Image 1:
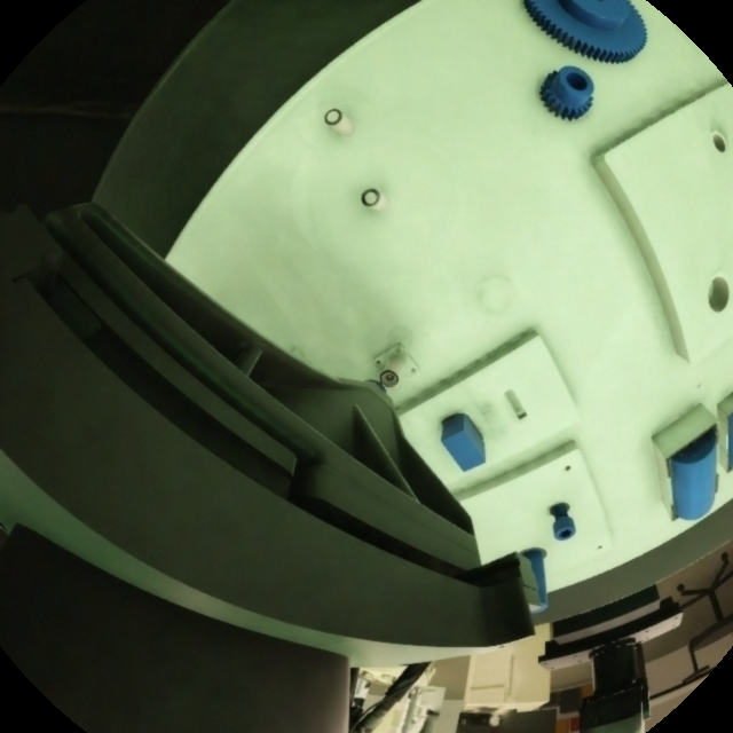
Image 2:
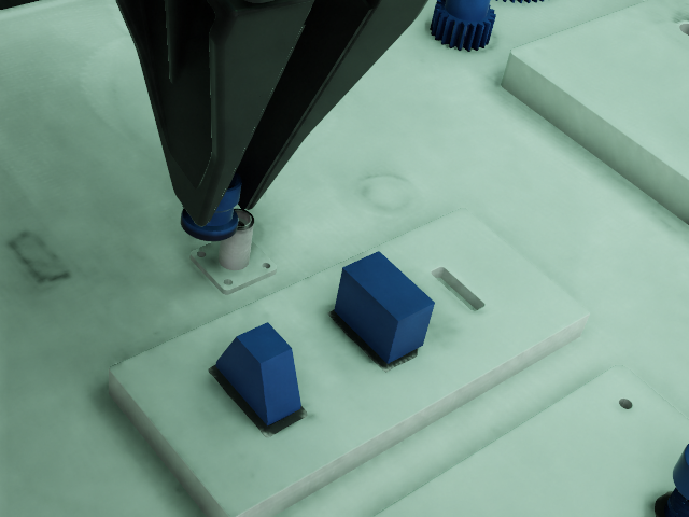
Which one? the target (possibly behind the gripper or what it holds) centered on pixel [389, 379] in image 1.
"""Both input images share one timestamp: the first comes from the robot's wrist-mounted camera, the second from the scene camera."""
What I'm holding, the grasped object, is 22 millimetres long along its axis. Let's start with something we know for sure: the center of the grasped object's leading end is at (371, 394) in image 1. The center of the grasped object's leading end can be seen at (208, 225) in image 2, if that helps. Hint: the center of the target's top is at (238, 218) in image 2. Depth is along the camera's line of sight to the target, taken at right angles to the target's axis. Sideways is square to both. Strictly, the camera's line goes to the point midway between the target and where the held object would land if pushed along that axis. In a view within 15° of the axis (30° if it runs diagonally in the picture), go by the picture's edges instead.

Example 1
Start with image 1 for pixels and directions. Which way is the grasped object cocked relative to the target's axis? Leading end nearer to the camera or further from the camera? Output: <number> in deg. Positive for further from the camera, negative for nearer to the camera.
7

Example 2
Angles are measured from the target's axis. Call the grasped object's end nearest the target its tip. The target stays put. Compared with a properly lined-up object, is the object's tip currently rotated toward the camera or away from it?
The tip is rotated 7° away from the camera.

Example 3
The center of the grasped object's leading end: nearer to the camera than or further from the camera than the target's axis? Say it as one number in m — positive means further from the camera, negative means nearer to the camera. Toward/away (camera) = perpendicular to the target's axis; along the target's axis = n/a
0.0095

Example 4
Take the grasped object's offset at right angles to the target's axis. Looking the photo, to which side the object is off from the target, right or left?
Left

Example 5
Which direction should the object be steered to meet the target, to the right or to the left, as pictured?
It should be steered to the right.
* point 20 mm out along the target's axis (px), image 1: (377, 400)
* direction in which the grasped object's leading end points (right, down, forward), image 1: [0.24, -0.28, 0.93]
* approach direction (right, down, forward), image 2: [-0.15, 0.73, 0.67]
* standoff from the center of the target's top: 0.0027 m
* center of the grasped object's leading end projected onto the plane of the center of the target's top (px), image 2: (208, 233)
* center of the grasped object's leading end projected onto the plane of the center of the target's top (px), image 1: (373, 391)
